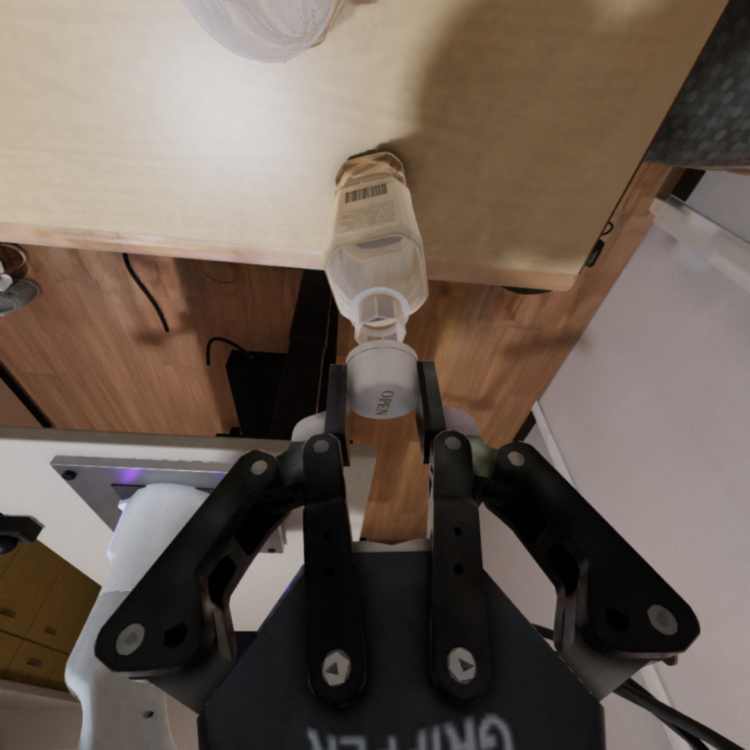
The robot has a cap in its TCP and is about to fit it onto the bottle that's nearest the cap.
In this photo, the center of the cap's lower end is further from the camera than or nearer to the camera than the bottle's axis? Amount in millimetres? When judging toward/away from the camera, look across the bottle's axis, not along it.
7 mm nearer
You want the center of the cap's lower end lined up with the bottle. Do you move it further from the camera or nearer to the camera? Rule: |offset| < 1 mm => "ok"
further
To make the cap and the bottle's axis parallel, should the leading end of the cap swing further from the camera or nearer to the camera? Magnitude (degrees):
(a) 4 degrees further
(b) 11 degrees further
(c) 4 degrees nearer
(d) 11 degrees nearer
b
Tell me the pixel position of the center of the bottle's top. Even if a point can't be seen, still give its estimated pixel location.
(380, 336)
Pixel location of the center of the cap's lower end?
(381, 361)
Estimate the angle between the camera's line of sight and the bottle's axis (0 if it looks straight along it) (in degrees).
39
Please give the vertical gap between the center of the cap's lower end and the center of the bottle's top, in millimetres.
26
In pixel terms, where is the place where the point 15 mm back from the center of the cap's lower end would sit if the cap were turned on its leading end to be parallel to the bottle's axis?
(382, 386)
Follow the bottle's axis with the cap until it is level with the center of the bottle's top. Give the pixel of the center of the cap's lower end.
(379, 324)
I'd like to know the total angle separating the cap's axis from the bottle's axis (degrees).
11
